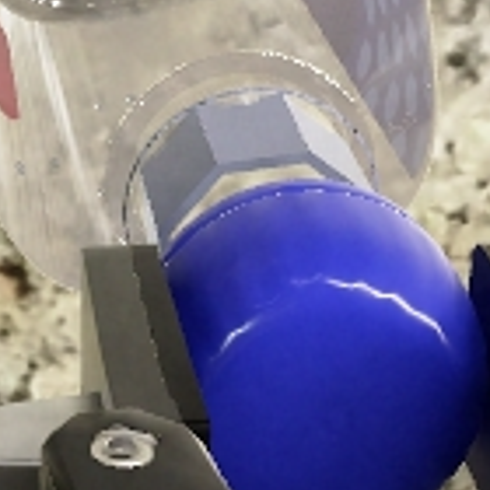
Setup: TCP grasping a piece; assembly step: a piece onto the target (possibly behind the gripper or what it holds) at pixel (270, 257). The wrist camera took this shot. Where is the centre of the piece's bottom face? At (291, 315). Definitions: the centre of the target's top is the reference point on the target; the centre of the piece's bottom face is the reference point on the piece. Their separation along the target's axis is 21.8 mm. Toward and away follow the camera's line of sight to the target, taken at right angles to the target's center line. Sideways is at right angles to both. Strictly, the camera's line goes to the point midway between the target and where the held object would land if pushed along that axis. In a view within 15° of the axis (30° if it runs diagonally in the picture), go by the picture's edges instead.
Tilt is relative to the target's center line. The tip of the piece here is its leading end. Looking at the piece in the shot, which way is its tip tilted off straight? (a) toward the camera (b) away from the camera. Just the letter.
b

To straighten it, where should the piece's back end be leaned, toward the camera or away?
It should be leaned away from the camera.

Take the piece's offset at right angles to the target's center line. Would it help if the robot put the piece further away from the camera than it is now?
Yes

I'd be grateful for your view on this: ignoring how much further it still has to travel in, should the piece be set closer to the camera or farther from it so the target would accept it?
farther
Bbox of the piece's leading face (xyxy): [136, 172, 445, 449]
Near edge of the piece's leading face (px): (240, 184)
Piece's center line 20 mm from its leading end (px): (331, 418)
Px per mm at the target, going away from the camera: 7.8
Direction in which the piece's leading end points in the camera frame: [-0.02, -0.40, 0.92]
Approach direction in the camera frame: [-0.04, -0.43, 0.90]
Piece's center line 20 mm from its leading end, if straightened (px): (334, 425)
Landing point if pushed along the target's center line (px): (254, 219)
